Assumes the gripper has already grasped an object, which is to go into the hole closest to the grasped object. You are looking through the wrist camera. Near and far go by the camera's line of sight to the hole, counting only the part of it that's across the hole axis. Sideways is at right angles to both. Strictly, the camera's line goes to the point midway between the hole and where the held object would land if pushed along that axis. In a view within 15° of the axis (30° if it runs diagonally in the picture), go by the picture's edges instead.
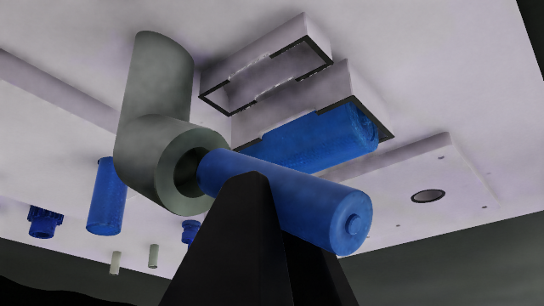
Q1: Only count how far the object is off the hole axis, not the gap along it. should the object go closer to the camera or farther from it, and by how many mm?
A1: closer to the camera, 1.9 mm
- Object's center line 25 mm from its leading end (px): (272, 193)

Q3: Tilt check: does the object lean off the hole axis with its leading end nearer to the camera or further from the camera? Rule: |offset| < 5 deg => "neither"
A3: neither
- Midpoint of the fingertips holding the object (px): (275, 188)
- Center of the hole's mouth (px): (197, 172)
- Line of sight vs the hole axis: 36 deg
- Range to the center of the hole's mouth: 13.0 cm
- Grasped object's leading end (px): (216, 171)
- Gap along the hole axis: 6.1 mm
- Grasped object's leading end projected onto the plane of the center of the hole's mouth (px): (205, 167)
